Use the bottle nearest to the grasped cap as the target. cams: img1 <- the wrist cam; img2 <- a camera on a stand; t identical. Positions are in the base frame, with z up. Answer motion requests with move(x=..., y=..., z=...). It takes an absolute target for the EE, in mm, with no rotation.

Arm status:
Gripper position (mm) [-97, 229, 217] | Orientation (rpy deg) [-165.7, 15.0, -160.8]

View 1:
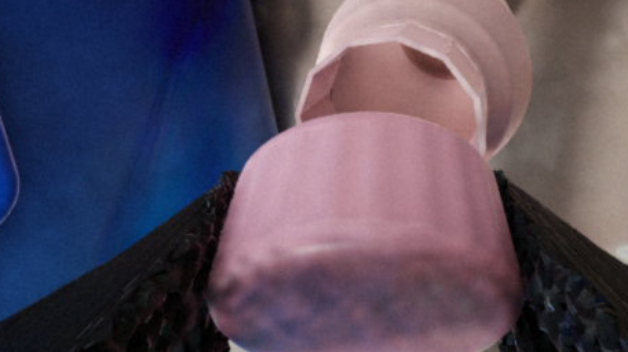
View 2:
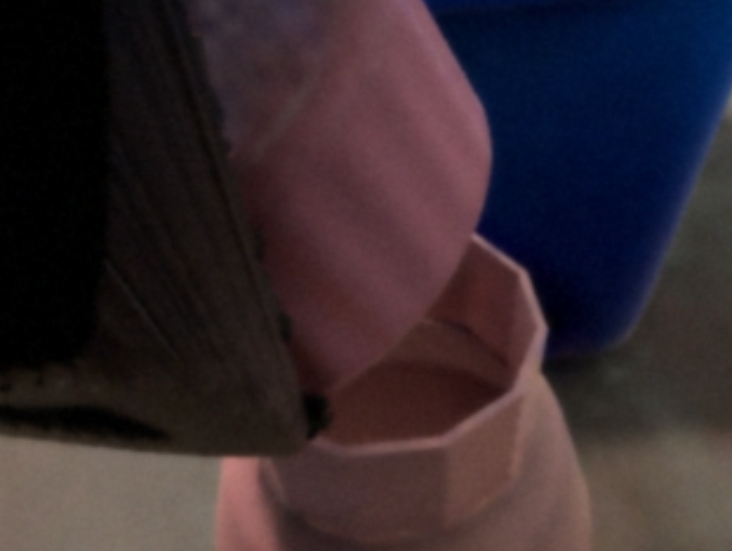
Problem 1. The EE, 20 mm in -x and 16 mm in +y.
move(x=-117, y=245, z=217)

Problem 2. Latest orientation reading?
[-165.7, 15.0, -160.8]
